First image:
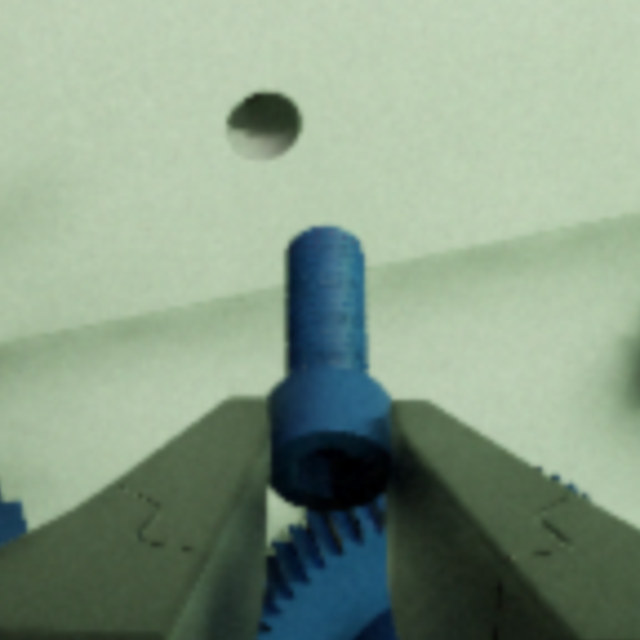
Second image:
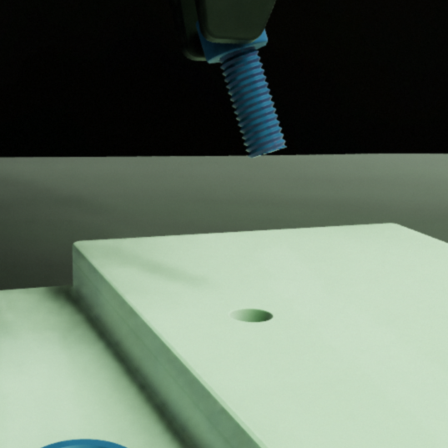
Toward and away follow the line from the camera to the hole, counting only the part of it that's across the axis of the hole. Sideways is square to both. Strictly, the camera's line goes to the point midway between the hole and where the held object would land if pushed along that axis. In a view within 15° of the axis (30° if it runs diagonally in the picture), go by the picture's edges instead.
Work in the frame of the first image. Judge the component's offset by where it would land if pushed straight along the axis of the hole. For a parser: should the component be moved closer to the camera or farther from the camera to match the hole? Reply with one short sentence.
It should be moved farther from the camera.
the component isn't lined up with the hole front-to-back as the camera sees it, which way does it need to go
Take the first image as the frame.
back, away from the camera
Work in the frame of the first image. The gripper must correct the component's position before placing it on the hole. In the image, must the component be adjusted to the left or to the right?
To the right
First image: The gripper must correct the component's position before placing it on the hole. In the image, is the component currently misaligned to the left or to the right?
To the left
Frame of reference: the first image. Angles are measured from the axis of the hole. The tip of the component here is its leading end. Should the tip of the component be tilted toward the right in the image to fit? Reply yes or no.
no
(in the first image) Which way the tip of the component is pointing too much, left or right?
It points too much to the right.
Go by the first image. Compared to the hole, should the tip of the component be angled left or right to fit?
Left.
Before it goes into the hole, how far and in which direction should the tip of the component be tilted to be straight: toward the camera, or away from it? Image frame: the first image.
9° away from the camera
